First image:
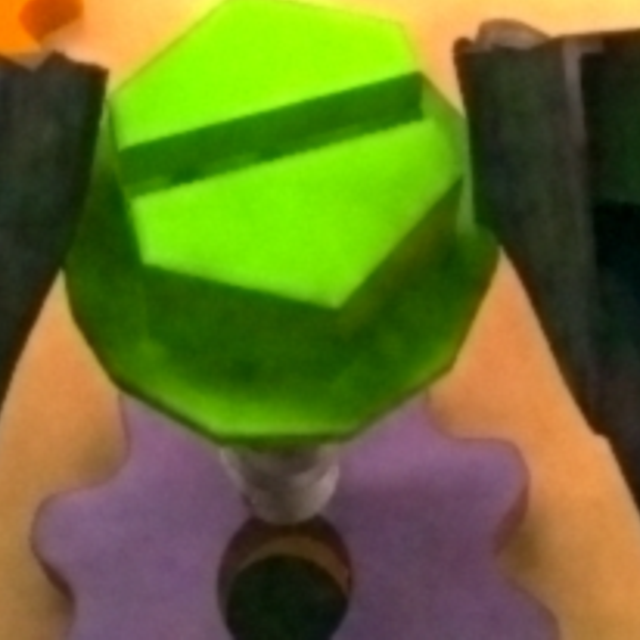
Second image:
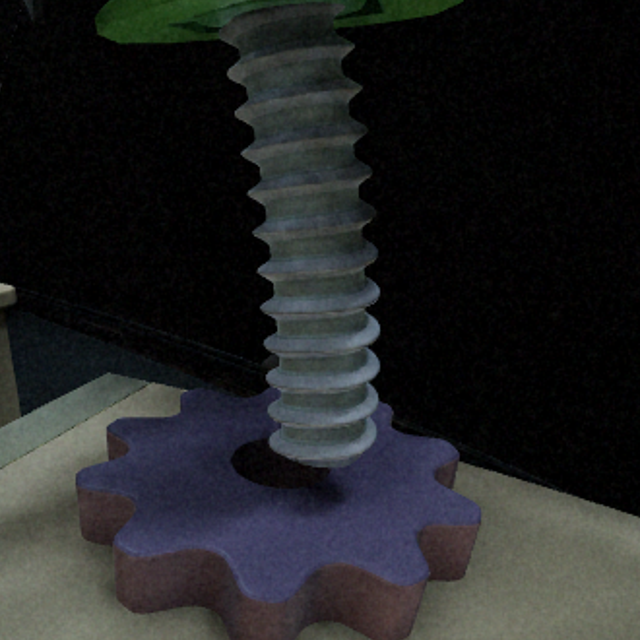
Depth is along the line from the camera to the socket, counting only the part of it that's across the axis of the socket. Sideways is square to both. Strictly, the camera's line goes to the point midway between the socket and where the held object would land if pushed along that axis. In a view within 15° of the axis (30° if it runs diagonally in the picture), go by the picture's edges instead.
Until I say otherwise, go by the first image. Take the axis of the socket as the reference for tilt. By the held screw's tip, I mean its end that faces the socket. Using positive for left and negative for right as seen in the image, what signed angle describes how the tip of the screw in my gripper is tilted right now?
5°

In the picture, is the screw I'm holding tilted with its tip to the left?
Yes

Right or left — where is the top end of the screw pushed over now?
It is pushed over to the right.

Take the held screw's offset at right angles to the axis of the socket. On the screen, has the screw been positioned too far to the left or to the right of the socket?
It has been positioned too far to the right.

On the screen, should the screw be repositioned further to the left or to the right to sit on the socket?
It should be repositioned further to the left.

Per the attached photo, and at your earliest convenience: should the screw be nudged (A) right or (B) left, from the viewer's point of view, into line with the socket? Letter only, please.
B

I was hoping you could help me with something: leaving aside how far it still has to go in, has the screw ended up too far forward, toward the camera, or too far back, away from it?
back
